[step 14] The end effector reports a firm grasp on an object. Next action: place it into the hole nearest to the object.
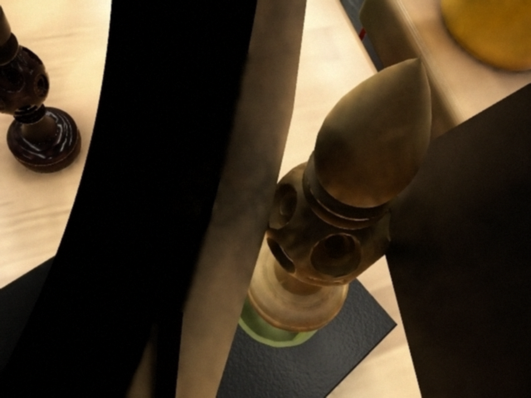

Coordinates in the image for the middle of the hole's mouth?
(279, 294)
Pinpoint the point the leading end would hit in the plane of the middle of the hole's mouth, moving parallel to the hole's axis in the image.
(278, 298)
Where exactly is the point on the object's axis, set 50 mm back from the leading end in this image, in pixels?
(331, 213)
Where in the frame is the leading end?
(294, 280)
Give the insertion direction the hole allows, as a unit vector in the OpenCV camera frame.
[-0.15, 0.41, 0.90]
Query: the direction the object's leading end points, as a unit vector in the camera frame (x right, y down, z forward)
[-0.08, 0.43, 0.90]
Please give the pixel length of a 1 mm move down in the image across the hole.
2.8
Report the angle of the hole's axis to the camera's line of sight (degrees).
16°
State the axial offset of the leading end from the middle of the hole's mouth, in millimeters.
27 mm
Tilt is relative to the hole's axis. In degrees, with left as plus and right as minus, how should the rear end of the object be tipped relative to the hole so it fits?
-4°
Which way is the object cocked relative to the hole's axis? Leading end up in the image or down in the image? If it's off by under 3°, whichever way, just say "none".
none
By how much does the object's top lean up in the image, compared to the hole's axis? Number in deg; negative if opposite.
+1
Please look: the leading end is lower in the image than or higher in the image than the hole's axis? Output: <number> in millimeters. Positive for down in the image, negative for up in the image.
+2
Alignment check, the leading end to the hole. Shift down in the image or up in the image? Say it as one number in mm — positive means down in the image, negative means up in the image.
-2
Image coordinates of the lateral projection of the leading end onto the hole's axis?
(295, 275)
